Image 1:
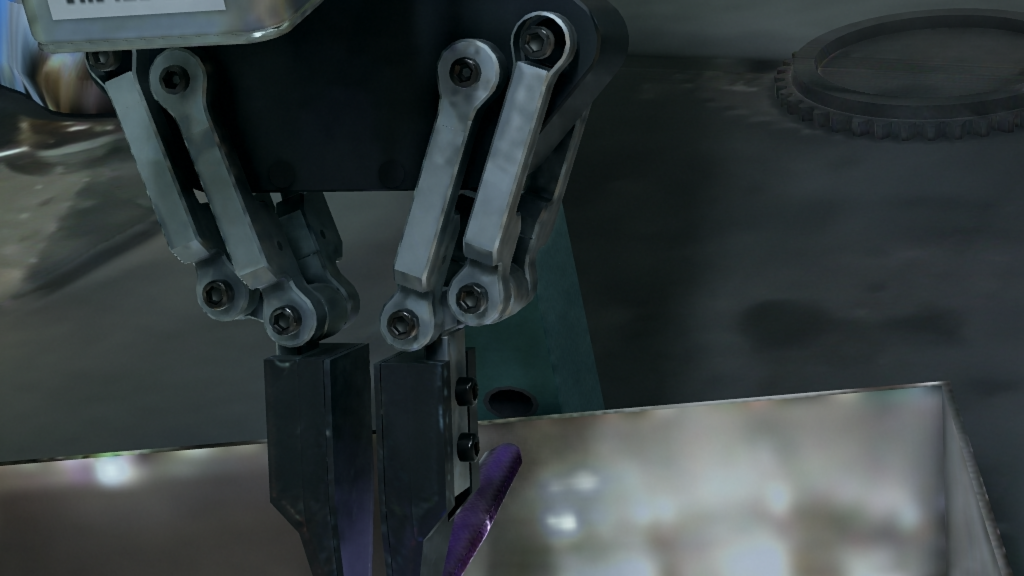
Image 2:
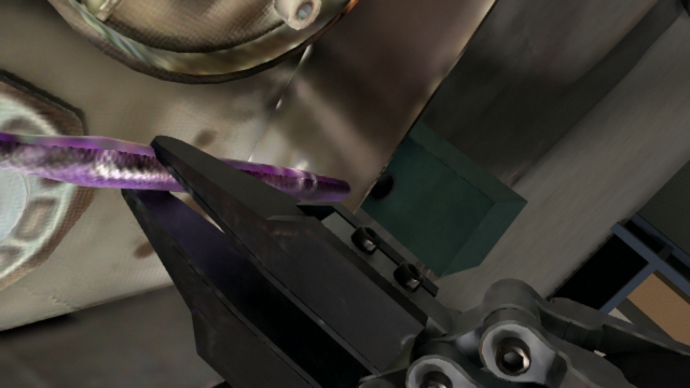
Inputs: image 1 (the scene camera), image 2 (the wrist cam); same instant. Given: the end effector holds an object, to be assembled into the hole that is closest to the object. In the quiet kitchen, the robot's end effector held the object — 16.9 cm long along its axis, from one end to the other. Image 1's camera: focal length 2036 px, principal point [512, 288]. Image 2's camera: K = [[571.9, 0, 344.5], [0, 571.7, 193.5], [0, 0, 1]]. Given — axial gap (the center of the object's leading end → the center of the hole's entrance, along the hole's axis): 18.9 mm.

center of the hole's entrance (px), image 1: [510, 403]
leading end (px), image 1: [510, 447]
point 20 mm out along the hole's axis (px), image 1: [493, 447]
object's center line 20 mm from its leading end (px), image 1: [484, 492]
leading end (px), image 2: [346, 192]
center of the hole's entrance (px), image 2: [382, 186]
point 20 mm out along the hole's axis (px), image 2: [352, 185]
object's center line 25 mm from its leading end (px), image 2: [306, 188]
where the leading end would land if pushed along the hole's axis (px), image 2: [375, 192]
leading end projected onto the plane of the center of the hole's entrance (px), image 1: [525, 405]
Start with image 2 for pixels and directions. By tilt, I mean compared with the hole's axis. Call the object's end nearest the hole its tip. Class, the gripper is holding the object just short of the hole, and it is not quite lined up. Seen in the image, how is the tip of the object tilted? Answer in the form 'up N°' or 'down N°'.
down 3°
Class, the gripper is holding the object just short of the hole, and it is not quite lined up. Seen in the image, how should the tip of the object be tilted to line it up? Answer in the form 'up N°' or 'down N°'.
up 3°
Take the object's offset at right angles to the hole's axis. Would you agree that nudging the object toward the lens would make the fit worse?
No
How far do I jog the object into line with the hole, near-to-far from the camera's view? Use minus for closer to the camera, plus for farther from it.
-2.7 mm
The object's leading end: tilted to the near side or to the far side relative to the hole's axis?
far side
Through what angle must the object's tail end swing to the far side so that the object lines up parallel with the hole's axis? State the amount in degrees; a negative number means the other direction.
+5
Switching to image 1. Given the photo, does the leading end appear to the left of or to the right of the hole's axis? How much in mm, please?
3.4 mm right
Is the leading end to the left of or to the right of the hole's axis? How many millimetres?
3.4 mm right
